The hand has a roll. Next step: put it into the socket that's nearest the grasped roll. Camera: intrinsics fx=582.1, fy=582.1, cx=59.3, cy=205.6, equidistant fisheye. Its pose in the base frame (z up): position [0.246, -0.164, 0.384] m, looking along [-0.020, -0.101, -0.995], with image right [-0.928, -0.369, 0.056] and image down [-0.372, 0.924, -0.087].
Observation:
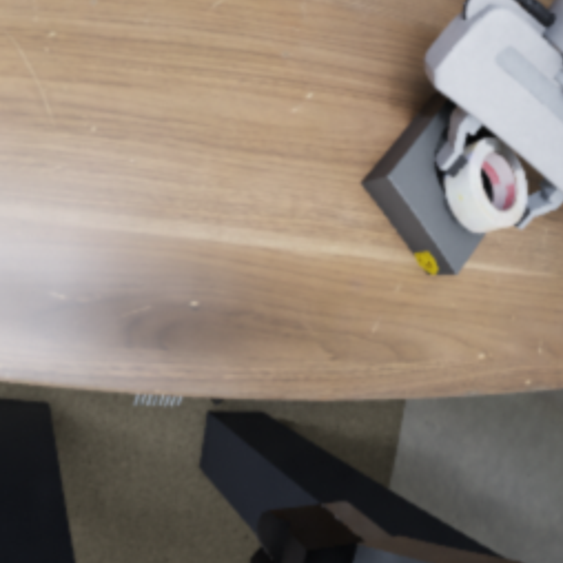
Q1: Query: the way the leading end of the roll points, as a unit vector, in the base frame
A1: [-0.01, 0.12, -0.99]

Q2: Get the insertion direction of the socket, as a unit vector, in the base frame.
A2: [0.00, 0.00, -1.00]

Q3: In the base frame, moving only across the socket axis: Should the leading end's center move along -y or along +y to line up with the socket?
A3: -y

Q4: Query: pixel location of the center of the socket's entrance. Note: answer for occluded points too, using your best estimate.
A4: (467, 166)

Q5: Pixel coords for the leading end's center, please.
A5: (474, 190)

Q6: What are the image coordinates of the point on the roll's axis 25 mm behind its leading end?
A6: (496, 183)

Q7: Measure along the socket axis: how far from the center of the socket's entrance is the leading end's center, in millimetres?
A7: Can't tell exactly at this size: roughly 0 to 15 mm. A closer look would settle it.

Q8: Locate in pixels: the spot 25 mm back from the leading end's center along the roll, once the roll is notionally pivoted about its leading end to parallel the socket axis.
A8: (496, 187)

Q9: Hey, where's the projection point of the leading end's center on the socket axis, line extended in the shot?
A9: (470, 165)

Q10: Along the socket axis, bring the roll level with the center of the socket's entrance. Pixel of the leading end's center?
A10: (471, 191)
